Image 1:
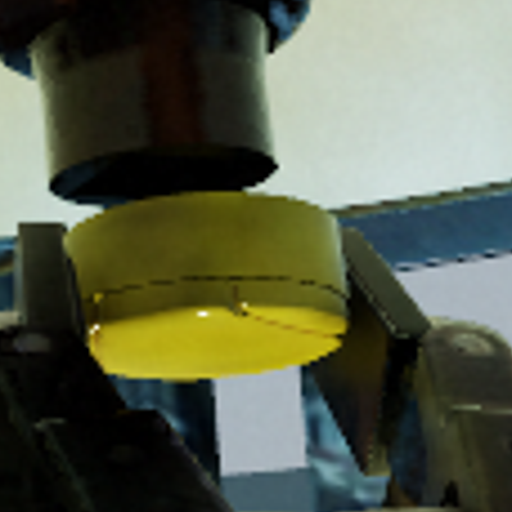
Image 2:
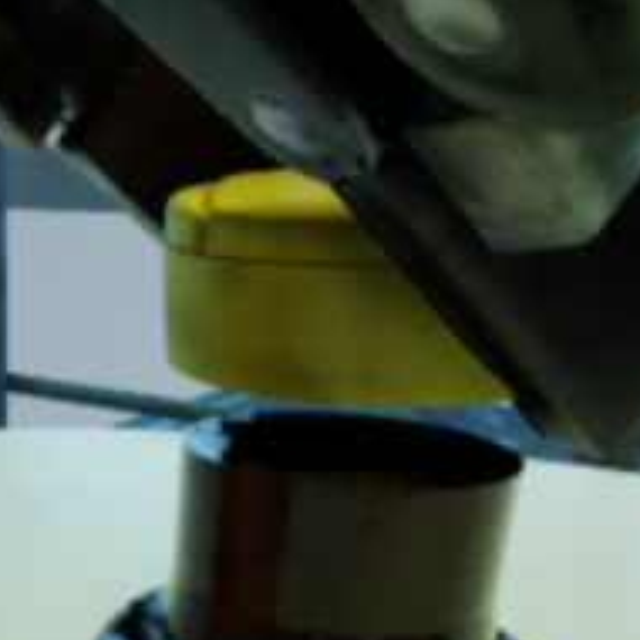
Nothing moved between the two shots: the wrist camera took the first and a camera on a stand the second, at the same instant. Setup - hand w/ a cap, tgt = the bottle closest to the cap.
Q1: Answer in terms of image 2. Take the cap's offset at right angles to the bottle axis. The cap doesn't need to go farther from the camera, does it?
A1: No, it doesn't.
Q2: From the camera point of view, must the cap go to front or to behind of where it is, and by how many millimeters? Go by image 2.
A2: To front, 7.6 mm
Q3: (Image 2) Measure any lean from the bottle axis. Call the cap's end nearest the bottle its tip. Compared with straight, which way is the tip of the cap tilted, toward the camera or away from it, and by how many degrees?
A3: Away from the camera, 5°
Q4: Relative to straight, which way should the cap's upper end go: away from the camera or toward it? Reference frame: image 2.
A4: Its upper end should go away from the camera.
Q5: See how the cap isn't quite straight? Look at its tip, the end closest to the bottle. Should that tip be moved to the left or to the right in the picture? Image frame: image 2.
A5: Left
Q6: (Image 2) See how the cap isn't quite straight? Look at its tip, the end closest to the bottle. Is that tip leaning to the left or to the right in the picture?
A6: Right
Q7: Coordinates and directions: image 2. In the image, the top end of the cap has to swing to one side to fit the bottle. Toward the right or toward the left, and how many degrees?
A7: Toward the right, 2°
